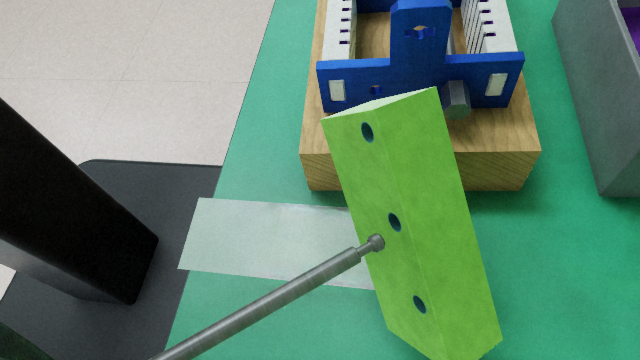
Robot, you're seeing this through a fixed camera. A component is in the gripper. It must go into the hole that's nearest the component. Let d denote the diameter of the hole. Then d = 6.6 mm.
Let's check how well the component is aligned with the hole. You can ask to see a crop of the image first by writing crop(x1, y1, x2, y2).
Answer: crop(300, 180, 440, 320)
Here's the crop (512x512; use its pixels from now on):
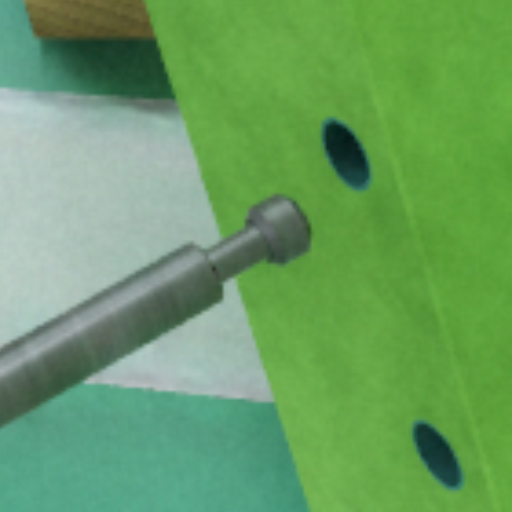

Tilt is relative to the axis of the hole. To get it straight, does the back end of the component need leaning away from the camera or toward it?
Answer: Toward the camera

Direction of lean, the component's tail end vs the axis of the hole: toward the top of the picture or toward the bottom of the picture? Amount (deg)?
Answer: down, 2°

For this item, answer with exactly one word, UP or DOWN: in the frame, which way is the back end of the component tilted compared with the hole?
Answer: DOWN
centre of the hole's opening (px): [345, 154]
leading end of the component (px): [298, 218]
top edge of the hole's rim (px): [328, 122]
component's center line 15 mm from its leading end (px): [158, 297]
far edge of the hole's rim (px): [331, 162]
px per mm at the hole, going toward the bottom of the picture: 10.9
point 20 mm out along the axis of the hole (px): [164, 244]
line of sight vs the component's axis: 71°
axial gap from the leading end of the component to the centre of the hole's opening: 0.71 cm
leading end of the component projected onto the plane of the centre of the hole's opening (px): [360, 186]
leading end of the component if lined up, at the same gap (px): [283, 185]
